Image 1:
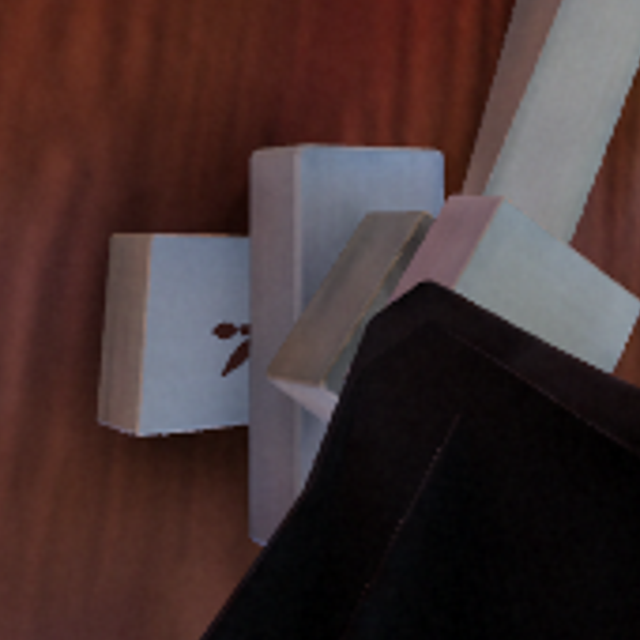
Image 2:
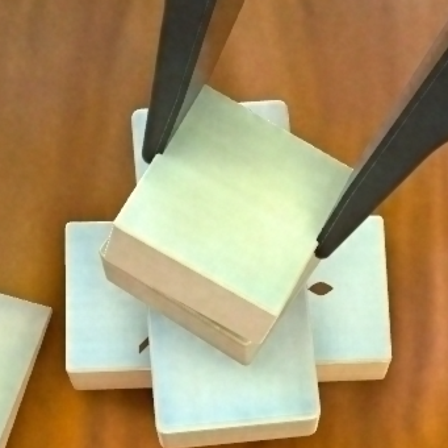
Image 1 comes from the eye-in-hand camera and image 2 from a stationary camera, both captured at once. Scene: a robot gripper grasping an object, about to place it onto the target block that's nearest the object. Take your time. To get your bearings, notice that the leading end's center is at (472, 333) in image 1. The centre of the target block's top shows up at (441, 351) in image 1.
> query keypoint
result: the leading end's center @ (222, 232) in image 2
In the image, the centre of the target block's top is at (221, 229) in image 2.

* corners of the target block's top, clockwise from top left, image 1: (425, 206), (542, 320), (457, 495), (317, 388)
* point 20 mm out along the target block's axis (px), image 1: (537, 362)
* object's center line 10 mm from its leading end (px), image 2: (234, 208)
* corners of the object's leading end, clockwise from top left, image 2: (187, 122), (336, 207), (259, 347), (101, 259)
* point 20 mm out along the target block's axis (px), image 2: (220, 187)
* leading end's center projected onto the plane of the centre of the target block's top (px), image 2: (223, 245)
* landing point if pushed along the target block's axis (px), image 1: (441, 330)

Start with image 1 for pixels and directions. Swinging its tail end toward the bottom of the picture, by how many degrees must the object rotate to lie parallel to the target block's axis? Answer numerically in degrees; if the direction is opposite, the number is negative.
-5

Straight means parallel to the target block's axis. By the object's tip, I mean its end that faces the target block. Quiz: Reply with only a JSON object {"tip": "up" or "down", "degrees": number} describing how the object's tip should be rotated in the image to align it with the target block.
{"tip": "down", "degrees": 5}

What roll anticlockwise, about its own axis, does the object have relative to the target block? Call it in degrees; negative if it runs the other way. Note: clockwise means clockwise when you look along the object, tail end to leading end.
5

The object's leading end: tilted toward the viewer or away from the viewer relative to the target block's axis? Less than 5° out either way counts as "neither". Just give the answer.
away

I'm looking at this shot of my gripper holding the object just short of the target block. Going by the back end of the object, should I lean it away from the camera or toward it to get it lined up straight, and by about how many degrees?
Away from the camera, 11°

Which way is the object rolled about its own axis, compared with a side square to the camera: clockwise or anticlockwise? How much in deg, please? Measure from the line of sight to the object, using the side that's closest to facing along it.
16° clockwise

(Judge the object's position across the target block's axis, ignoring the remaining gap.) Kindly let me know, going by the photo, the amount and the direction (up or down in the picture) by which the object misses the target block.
Up, 3.0 mm
